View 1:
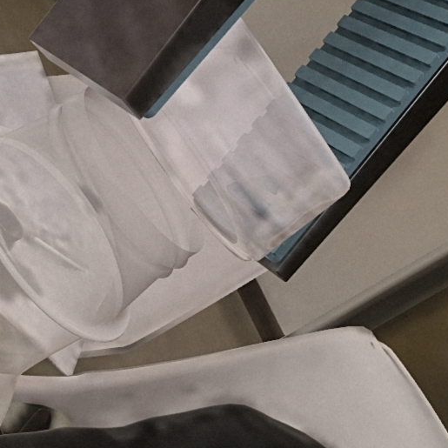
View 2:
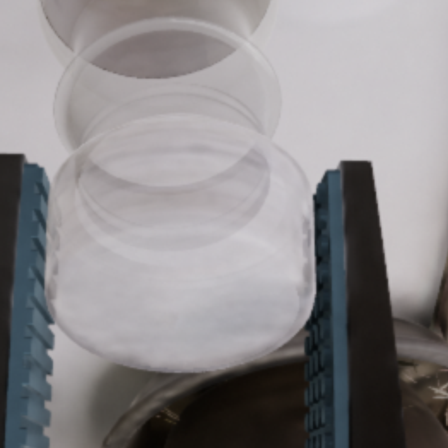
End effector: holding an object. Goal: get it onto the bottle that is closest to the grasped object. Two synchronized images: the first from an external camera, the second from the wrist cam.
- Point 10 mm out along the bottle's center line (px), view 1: [181, 144]
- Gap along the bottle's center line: 8.8 mm
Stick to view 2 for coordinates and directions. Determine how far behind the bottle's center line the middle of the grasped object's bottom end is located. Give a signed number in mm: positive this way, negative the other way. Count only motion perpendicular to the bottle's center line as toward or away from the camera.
-1.6
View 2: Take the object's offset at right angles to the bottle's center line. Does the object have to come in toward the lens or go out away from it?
out
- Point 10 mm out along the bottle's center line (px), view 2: [177, 217]
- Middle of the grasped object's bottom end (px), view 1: [176, 153]
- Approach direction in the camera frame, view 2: [-0.06, -0.71, 0.70]
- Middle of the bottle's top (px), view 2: [173, 174]
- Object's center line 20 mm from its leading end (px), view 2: [180, 310]
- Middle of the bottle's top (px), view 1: [131, 177]
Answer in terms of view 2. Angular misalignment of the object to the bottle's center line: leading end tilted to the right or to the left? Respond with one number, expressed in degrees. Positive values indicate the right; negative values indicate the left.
4
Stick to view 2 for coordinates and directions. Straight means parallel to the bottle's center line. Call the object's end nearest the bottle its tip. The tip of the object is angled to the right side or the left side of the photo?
It is angled to the right side.
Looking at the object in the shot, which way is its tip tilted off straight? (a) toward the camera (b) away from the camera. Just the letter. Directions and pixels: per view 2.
a
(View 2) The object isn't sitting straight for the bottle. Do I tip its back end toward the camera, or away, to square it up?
Toward
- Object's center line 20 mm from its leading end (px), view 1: [281, 81]
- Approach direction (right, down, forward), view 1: [-0.81, 0.53, 0.23]
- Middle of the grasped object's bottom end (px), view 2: [180, 205]
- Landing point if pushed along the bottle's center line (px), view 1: [132, 183]
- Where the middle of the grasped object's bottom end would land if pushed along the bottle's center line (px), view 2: [176, 167]
